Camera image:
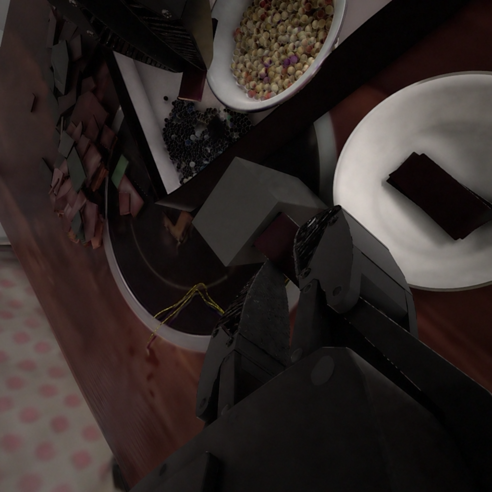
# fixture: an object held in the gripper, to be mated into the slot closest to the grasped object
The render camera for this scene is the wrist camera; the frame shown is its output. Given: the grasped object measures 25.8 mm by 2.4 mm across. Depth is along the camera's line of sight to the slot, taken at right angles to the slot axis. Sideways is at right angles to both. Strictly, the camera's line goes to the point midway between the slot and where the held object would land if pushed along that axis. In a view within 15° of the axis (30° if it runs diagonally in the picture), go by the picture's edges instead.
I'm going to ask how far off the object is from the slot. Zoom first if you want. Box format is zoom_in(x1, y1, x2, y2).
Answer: zoom_in(210, 150, 310, 250)
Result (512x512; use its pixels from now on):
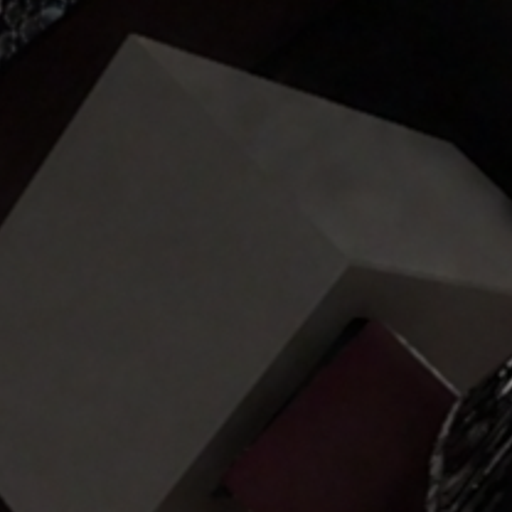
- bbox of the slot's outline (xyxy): [206, 316, 376, 498]
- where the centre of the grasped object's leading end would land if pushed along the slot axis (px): (286, 387)
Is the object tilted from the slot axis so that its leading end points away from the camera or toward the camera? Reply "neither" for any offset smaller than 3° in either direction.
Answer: toward
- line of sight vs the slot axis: 67°
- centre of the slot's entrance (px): (289, 411)
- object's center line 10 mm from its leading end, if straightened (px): (351, 459)
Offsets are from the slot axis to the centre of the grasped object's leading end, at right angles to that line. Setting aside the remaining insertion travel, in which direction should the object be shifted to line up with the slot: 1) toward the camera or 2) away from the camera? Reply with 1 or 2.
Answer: 2
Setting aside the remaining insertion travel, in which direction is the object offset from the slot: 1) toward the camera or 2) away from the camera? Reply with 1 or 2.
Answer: 1
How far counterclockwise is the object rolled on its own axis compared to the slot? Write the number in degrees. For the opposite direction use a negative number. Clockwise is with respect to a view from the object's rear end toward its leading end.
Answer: -14
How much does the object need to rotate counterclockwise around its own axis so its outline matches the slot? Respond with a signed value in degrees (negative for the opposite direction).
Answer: +14
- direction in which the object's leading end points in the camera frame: [-0.71, -0.70, 0.10]
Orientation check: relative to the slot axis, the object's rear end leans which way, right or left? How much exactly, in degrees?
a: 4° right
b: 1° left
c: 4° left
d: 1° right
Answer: a
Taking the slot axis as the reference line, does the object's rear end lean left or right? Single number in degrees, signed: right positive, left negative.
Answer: +4
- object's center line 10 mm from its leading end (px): (359, 459)
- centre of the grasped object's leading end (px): (295, 397)
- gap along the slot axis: 1.7 mm
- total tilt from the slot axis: 19°
